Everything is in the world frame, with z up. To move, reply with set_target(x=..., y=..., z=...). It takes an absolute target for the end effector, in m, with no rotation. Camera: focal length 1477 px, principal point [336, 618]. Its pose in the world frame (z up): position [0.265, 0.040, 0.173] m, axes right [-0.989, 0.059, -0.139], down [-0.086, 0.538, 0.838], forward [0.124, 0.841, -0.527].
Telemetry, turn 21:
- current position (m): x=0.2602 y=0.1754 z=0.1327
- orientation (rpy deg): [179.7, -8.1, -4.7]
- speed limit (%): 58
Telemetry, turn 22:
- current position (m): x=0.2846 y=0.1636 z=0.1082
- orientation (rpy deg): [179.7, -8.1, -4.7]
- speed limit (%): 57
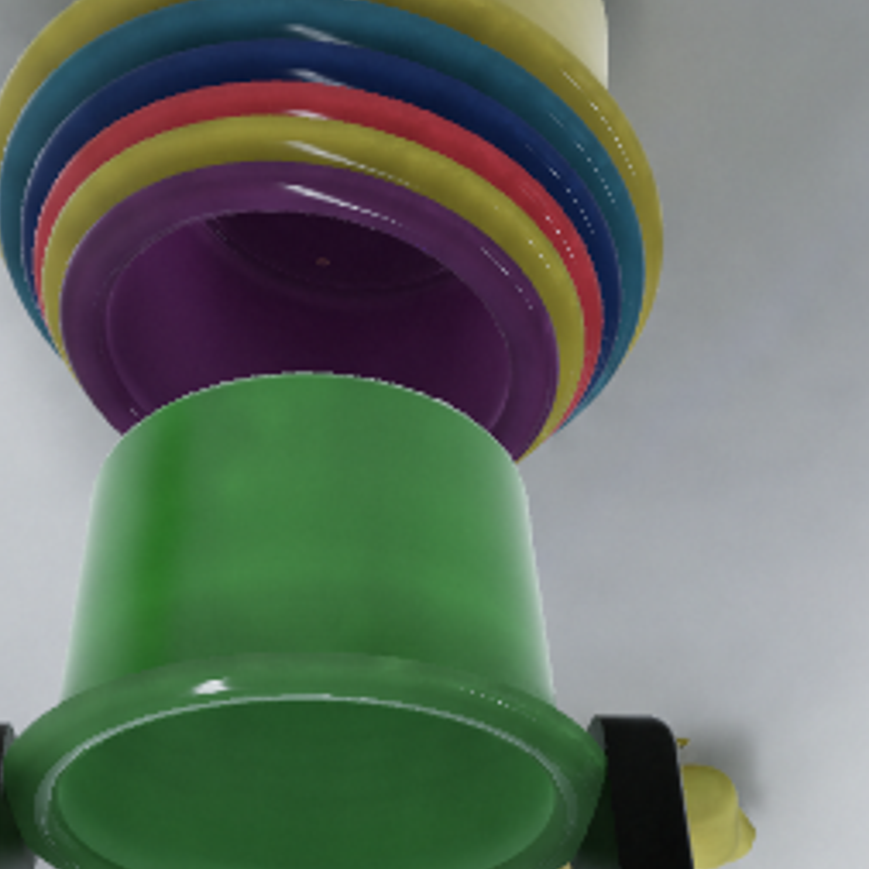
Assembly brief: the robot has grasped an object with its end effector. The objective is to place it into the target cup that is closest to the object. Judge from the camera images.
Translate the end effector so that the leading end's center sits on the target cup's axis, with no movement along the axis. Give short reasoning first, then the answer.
Now at x=0.2846 y=0.1636 z=0.1082
Move by x=0.0050 y=0.0083 z=0.0000
x: 0.2846 + 0.0050 = 0.2896
y: 0.1636 + 0.0083 = 0.1719
z: 0.1082 + 0.0000 = 0.1082
=> set_target(x=0.2896, y=0.1719, z=0.1082)
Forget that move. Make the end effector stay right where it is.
set_target(x=0.2846, y=0.1636, z=0.1082)
